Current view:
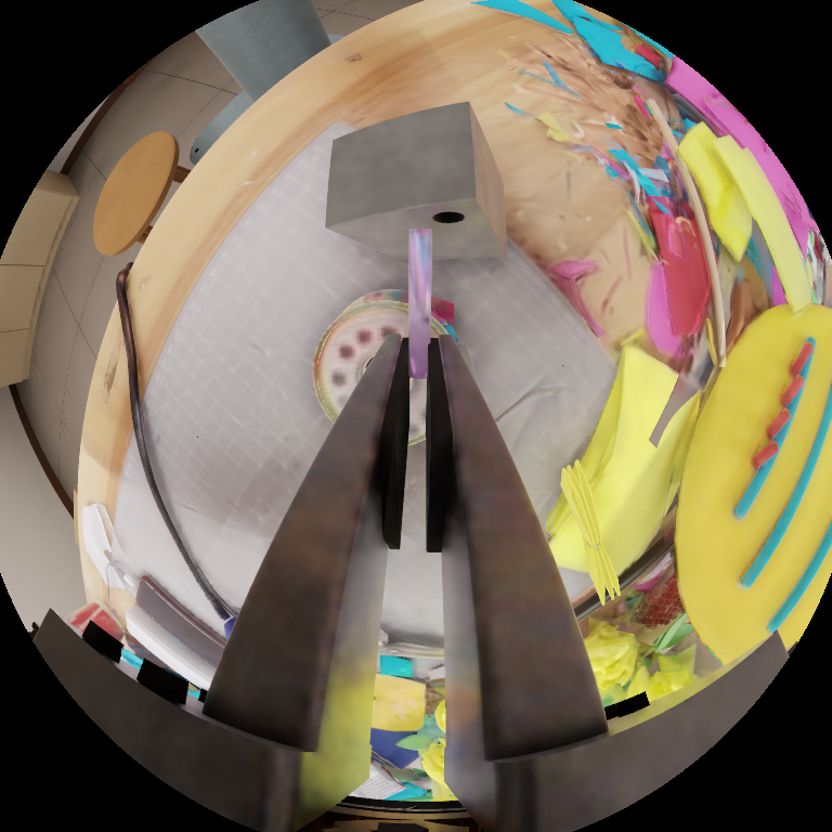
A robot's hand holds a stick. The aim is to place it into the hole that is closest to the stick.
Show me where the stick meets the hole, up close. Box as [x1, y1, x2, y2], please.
[340, 180, 490, 330]
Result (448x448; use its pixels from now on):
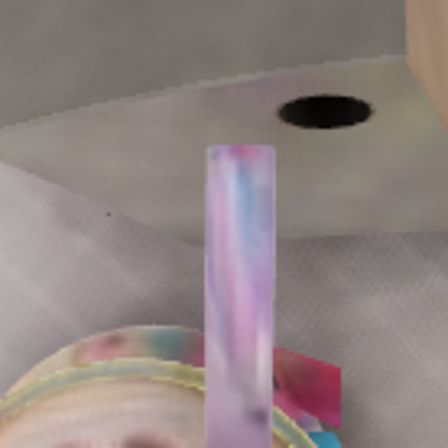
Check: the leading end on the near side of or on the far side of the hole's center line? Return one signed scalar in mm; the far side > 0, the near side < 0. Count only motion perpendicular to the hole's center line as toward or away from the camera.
-2.6
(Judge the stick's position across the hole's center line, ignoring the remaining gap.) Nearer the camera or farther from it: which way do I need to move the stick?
Farther from it.
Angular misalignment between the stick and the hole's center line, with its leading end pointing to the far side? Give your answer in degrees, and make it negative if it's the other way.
-14
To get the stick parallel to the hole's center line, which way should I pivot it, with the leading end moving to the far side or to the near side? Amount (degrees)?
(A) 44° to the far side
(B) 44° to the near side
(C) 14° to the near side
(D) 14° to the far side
D
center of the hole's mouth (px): (325, 112)
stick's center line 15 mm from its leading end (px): (239, 312)
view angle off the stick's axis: 83°
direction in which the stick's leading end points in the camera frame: [0.01, -0.88, -0.47]
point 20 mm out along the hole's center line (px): (327, 322)
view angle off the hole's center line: 67°
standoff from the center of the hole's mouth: 4.4 mm
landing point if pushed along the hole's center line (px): (241, 101)
